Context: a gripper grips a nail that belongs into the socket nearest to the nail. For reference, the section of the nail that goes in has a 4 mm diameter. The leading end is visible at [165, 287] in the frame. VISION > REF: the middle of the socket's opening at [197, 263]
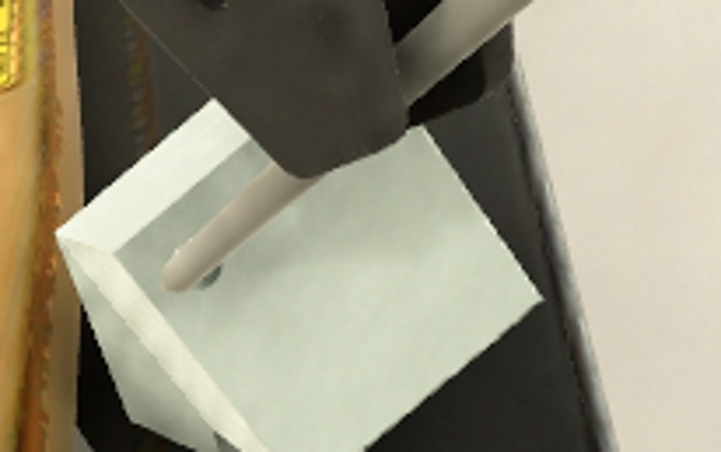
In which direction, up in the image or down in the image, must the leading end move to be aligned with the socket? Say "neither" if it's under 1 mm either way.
up
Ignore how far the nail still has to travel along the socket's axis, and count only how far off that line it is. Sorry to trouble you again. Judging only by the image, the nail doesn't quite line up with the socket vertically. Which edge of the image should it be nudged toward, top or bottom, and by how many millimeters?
Top, 2.7 mm
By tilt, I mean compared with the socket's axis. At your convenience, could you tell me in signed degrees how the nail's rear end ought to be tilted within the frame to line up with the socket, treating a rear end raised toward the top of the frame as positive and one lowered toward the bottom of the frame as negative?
-20°
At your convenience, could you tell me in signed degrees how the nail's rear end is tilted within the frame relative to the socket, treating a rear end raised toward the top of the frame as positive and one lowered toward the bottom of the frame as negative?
+20°
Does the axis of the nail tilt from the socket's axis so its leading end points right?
no
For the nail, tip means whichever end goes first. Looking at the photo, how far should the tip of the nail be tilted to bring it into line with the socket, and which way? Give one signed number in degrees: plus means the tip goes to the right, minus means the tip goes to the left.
6°
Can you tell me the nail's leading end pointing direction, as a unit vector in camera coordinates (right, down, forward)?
[-0.25, 0.15, 0.96]
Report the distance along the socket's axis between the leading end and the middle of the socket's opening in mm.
Unclear from nearly end-on: roughly 0 to 6 mm. A side view would settle it.
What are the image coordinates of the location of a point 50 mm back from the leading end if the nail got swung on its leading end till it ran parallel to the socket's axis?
[298, 341]
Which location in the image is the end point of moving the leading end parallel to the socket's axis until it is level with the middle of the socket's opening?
[164, 287]
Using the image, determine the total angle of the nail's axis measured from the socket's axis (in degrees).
21°
